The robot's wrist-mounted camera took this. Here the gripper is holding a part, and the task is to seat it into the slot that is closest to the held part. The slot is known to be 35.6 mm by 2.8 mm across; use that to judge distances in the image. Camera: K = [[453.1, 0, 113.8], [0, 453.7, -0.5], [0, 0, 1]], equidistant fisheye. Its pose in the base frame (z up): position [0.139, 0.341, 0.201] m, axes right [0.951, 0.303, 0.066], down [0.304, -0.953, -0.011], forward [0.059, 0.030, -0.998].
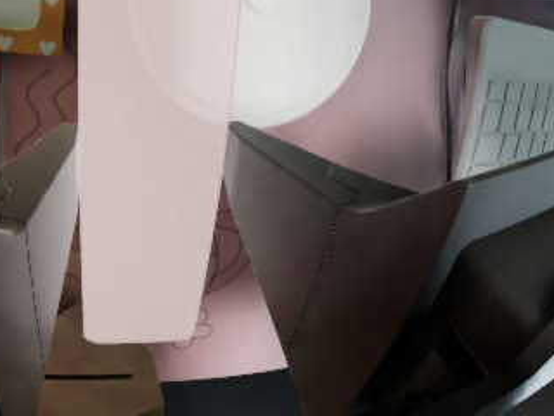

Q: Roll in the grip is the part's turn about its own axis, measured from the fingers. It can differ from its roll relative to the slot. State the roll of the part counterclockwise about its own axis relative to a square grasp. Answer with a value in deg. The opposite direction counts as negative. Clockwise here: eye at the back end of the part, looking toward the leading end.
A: 0
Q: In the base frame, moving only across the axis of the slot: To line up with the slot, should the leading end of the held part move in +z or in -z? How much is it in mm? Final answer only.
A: -z, 7.9 mm
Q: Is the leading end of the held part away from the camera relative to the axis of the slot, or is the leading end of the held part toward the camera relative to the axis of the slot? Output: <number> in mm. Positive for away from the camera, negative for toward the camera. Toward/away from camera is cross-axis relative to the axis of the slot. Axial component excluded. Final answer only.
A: -6.8
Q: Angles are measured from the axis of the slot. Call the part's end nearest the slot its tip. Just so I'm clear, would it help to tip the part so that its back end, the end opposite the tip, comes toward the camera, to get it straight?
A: No
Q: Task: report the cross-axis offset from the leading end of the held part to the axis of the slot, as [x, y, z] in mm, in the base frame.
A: [-17.5, -5.4, -7.9]
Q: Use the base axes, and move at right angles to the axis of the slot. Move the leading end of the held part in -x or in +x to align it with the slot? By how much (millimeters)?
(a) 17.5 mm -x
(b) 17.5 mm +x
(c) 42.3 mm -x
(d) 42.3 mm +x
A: a
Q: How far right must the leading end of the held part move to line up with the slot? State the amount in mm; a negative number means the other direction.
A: -18.7
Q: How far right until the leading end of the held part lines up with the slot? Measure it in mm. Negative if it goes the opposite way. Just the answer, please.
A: -18.7
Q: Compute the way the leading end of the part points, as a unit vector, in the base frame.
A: [0.29, -0.93, -0.20]
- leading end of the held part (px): [138, 340]
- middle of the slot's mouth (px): [82, 377]
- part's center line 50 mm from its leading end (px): [148, 230]
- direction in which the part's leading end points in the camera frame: [-0.02, 0.98, 0.19]
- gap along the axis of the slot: 26.4 mm
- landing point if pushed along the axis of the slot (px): [136, 390]
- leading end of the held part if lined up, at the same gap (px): [81, 327]
